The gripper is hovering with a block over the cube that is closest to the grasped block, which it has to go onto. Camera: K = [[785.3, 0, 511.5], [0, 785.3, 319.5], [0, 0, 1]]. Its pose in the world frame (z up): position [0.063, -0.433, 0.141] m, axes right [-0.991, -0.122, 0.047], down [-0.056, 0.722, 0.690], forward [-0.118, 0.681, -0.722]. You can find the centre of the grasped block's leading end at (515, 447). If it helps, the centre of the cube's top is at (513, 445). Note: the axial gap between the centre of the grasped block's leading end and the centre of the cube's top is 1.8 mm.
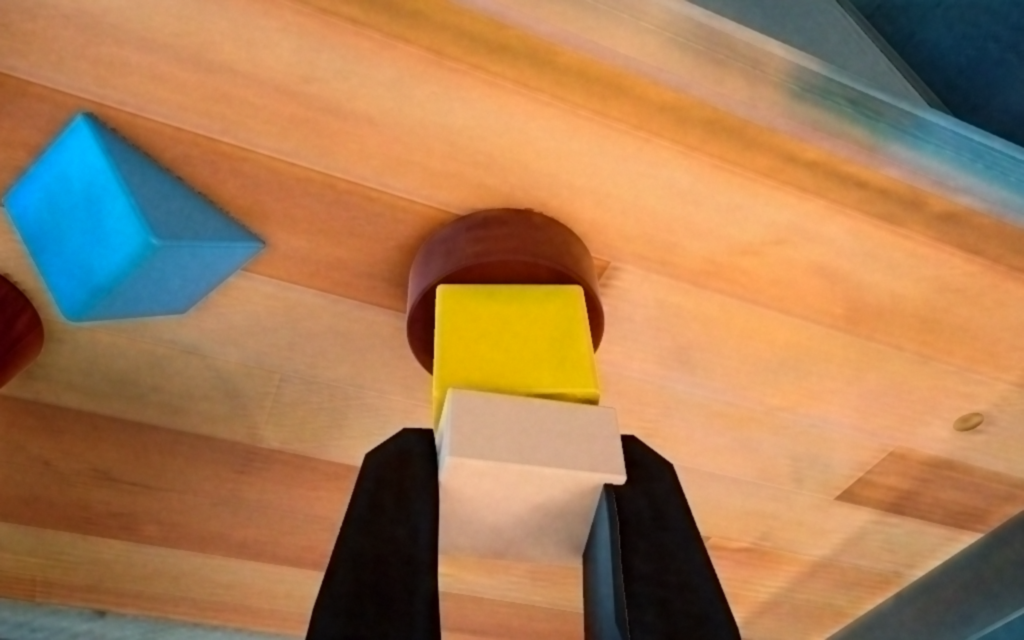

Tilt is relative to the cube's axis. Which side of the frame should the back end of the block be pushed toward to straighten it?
Right

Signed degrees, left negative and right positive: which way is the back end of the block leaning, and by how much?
-2°

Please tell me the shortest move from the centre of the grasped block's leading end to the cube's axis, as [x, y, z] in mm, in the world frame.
[0.0, 1.9, 0.0]

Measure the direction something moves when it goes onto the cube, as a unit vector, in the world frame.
[0.00, 0.00, -1.00]

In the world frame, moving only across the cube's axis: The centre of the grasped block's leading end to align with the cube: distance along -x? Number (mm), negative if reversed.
0.0

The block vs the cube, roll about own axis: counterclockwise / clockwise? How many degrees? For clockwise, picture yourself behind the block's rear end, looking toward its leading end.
Clockwise, 10°

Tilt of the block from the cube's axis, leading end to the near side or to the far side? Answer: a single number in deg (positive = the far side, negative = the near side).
-1

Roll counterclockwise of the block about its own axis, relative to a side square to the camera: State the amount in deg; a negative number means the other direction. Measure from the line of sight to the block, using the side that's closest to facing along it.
-14

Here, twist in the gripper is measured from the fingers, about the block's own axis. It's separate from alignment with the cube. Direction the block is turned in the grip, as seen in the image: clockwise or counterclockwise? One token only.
clockwise

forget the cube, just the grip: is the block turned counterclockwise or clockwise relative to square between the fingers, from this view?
clockwise

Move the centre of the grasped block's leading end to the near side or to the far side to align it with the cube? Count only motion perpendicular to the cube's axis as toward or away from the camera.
Far side

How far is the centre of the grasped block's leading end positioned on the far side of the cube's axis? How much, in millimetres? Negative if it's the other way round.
-1.9
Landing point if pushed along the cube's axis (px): (514, 439)
